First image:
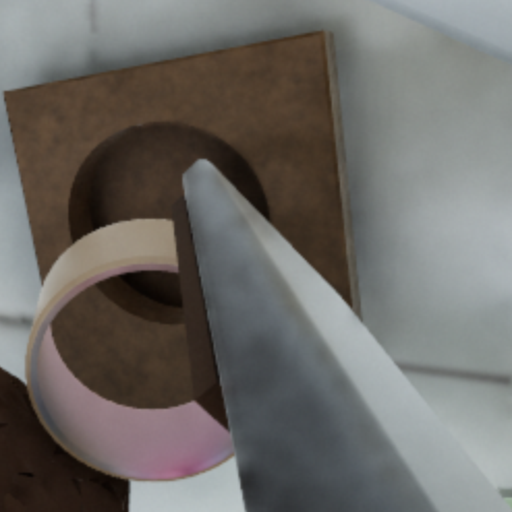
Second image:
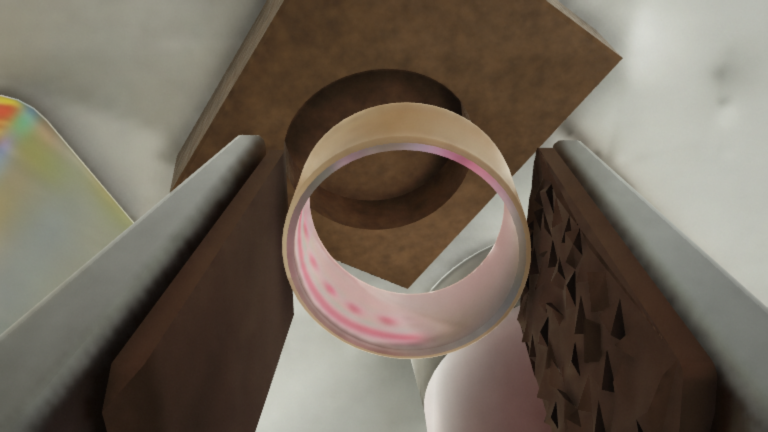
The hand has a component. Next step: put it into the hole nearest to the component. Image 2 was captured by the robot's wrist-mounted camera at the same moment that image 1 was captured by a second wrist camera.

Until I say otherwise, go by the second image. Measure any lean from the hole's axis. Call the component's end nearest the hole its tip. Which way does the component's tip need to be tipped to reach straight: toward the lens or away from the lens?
Toward the lens, by 18°.
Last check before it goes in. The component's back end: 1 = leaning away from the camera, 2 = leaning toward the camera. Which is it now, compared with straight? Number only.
2
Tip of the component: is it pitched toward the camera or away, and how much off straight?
Away, 18°
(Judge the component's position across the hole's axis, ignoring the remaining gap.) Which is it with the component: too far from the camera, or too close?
Too close to the camera, 10.6 mm.
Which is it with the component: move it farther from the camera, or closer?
Move it farther from the camera, 10.6 mm.
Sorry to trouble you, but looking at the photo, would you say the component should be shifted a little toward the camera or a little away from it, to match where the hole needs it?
away
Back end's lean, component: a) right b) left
b
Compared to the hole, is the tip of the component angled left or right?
Right.
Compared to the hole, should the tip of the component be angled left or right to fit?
Left.
